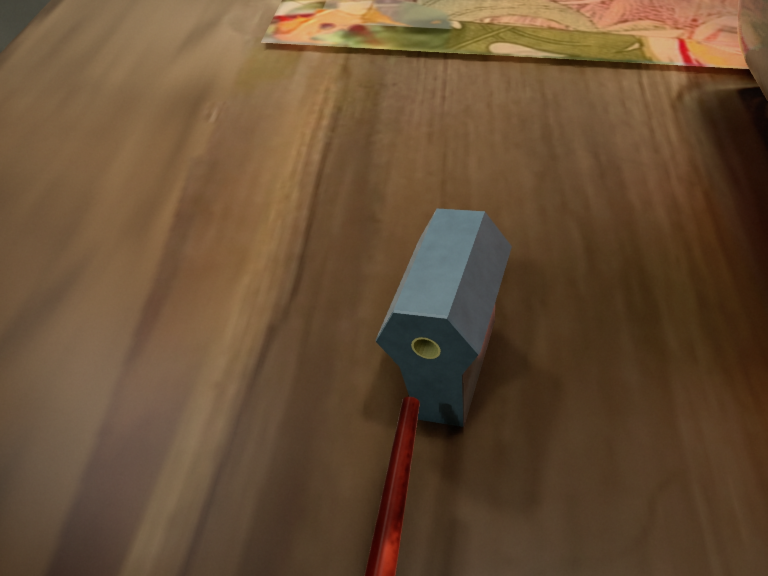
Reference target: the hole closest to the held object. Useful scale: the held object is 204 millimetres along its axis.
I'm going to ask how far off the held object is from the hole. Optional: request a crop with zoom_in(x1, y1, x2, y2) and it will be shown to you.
zoom_in(320, 340, 510, 530)
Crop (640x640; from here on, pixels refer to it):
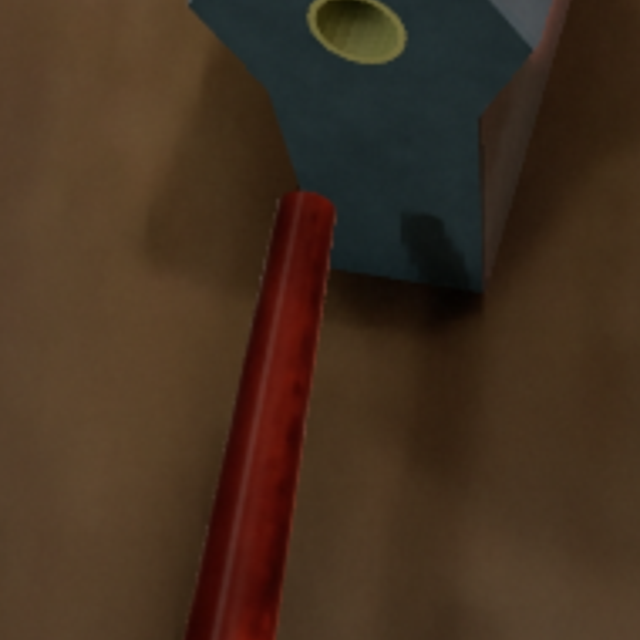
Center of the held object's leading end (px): (309, 196)
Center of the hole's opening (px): (356, 27)
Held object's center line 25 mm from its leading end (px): (231, 602)
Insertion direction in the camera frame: [0.31, -0.68, 0.67]
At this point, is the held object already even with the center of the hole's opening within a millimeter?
No
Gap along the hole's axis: 9.9 mm
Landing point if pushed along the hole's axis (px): (355, 67)
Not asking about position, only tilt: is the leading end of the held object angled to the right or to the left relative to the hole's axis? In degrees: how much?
Left, 7.6°
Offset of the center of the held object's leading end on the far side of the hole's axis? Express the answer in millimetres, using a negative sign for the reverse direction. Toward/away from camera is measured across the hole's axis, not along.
3.6
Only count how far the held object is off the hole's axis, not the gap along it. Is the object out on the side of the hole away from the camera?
Yes
